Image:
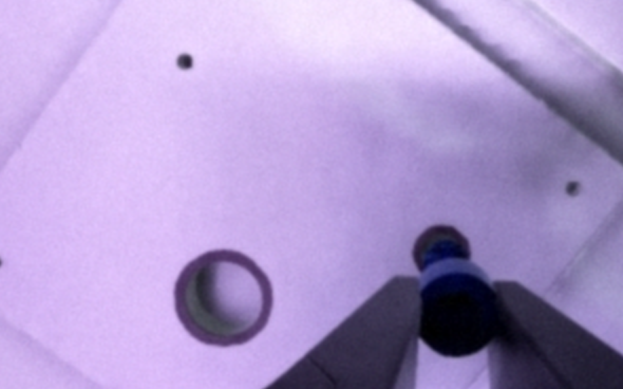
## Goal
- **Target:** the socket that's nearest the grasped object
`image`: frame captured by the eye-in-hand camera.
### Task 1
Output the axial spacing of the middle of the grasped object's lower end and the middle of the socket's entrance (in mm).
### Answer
20.3

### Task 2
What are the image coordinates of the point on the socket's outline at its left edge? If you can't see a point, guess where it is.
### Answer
[421, 258]

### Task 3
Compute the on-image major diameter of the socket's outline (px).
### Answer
40

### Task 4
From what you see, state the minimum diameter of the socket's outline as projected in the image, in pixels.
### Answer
39

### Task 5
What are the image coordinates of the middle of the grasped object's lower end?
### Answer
[446, 260]

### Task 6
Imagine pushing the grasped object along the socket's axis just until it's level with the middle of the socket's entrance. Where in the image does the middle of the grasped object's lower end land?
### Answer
[440, 232]

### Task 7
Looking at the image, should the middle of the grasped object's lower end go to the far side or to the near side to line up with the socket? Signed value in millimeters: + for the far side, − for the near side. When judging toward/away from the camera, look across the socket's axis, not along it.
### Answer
+4.7

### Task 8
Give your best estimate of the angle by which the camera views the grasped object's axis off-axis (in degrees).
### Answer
17

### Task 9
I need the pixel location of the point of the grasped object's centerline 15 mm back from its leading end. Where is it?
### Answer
[451, 286]

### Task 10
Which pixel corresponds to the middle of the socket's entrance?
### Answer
[441, 254]

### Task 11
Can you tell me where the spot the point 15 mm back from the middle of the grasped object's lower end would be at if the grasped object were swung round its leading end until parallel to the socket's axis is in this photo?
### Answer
[452, 287]
